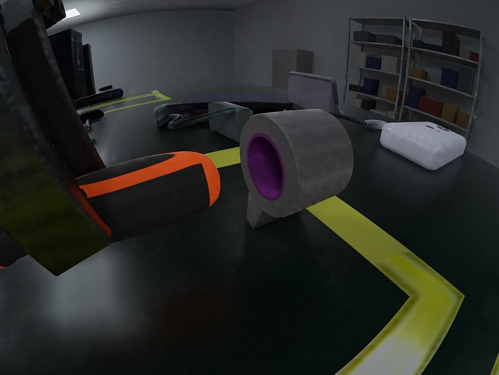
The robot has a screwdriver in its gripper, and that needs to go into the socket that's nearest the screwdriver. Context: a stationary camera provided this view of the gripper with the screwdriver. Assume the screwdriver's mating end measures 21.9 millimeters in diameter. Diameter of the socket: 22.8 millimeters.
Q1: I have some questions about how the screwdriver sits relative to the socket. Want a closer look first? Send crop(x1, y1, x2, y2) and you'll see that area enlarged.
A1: crop(50, 20, 330, 300)
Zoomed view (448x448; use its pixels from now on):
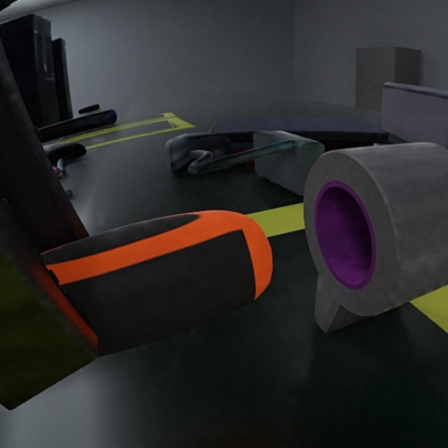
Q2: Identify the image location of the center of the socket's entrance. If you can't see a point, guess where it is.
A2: x=341, y=236
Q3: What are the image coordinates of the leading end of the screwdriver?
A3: x=270, y=248
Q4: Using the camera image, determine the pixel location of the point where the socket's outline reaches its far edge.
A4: x=320, y=241
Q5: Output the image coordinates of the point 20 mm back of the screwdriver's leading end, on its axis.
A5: x=175, y=273
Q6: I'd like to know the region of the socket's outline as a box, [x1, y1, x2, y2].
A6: [317, 186, 372, 283]
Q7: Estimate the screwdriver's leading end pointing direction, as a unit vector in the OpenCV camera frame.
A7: [0.87, -0.26, 0.42]
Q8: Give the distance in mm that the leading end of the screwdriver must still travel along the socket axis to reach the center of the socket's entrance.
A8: 17.5 mm
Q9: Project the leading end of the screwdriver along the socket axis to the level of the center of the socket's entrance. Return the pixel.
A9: x=342, y=230
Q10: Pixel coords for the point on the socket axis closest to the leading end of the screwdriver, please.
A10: x=270, y=254
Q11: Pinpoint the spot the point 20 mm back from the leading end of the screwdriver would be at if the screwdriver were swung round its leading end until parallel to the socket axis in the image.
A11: x=175, y=274
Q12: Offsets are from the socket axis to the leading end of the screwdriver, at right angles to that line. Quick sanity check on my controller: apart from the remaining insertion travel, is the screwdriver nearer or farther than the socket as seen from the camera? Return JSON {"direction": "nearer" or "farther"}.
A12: {"direction": "nearer"}
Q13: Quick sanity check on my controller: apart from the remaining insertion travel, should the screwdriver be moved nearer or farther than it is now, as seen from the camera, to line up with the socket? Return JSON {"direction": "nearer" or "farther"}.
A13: {"direction": "farther"}
